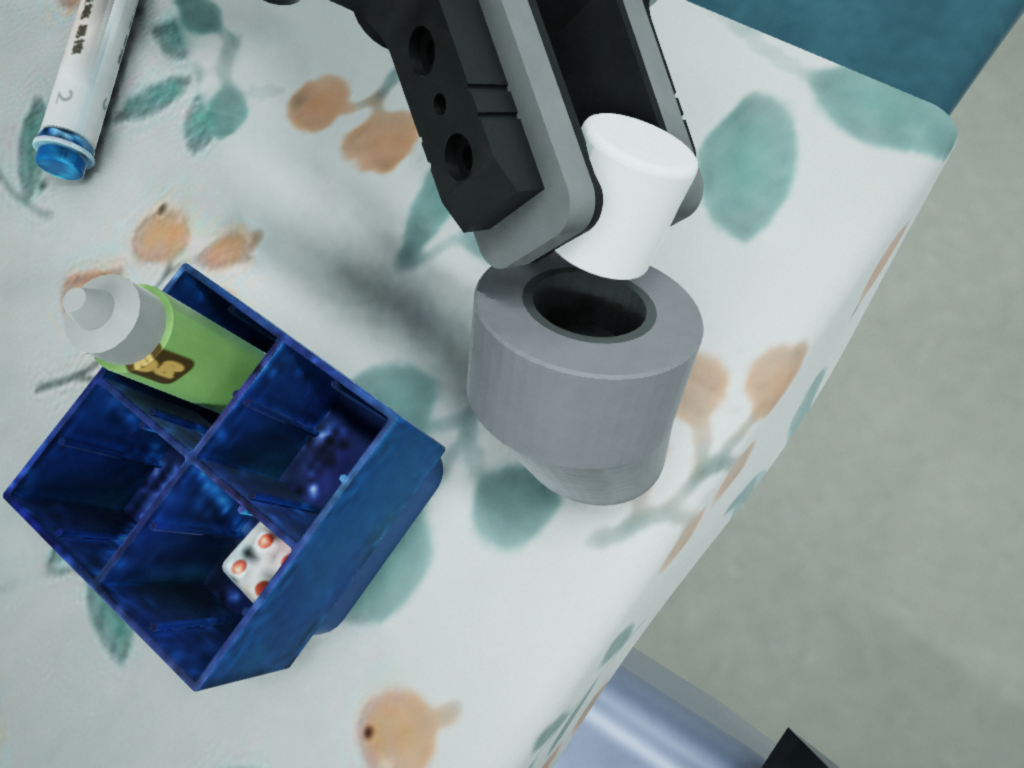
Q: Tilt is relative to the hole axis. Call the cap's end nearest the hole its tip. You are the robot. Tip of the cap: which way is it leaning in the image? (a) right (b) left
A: b
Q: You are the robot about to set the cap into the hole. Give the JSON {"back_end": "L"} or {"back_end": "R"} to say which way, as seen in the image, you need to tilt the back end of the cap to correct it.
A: {"back_end": "L"}
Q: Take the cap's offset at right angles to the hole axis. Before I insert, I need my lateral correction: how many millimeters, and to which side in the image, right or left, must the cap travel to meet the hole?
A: 1 mm, right
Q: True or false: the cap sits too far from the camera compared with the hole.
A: False
